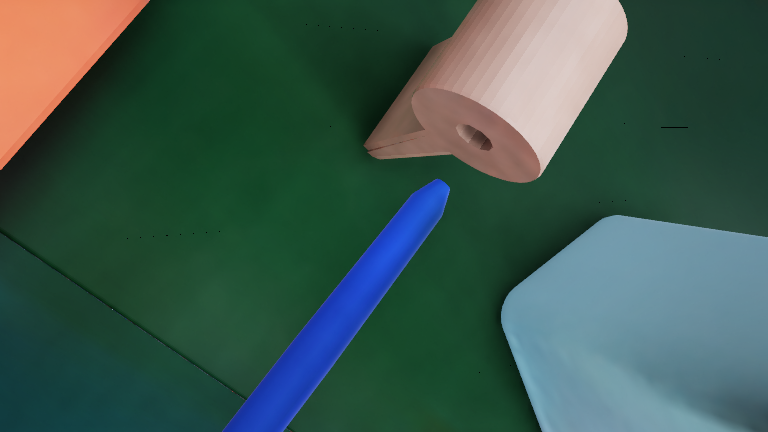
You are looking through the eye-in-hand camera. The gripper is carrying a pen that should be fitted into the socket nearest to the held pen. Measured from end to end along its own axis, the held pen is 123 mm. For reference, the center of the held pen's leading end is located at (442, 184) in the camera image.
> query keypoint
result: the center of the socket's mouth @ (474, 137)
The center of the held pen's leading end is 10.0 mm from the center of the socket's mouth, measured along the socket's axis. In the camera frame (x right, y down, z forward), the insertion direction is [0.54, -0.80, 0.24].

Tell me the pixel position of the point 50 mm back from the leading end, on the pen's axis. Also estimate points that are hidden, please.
(261, 419)

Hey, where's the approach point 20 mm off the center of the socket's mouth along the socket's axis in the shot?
(414, 228)

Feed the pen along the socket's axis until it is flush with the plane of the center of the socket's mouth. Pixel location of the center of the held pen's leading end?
(471, 140)

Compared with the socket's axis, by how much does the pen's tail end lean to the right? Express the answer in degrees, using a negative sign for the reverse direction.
-4

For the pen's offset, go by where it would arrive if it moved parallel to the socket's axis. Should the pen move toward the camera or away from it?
toward

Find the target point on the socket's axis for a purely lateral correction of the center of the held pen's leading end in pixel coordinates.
(444, 182)
